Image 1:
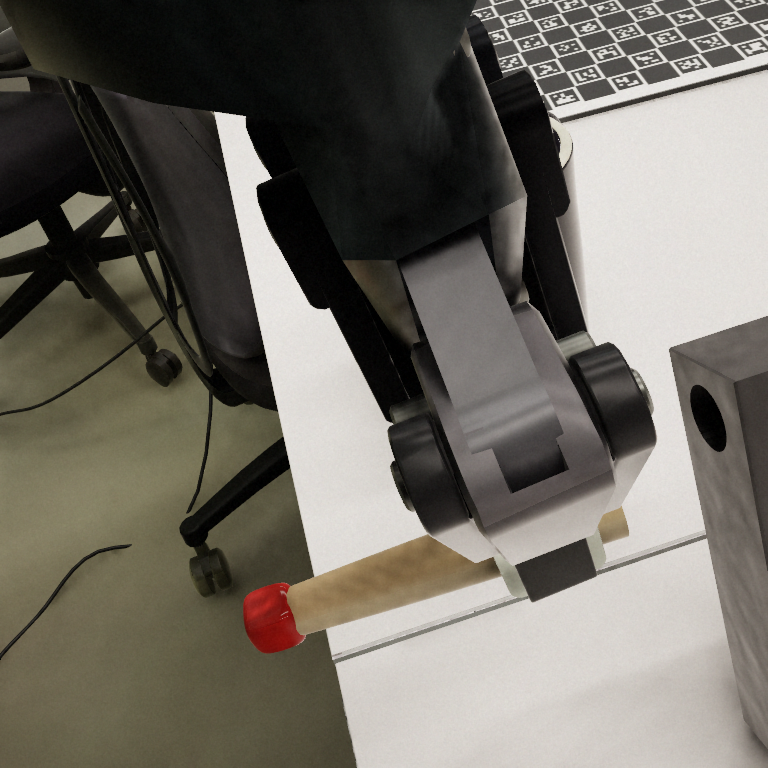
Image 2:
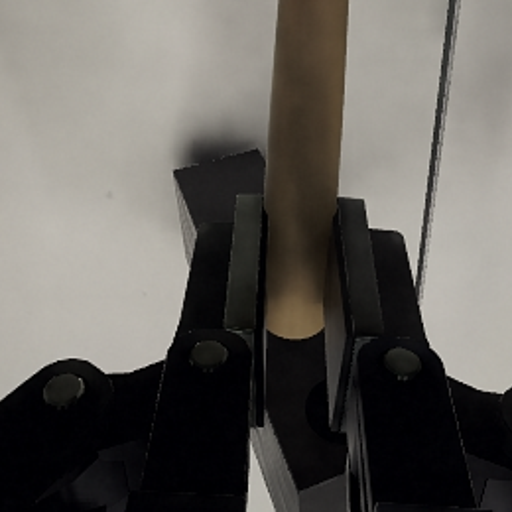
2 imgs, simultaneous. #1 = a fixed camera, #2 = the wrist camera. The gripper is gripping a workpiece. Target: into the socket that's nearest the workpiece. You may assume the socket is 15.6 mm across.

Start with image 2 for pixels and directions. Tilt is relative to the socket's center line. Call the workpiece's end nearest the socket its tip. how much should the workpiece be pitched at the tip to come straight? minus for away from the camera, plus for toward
-5°
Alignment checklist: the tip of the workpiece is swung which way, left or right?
left
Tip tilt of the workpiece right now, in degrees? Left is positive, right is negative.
+4°
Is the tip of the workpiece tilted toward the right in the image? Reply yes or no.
no
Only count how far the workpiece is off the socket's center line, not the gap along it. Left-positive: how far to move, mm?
-10.1 mm
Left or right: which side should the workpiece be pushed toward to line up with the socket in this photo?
right
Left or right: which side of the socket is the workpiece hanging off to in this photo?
left
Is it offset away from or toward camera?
Away
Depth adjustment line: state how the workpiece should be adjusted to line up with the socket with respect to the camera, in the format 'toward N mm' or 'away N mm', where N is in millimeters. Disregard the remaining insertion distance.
toward 5.2 mm
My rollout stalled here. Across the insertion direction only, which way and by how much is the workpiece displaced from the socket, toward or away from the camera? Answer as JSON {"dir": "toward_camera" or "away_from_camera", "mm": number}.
{"dir": "away_from_camera", "mm": 5.2}
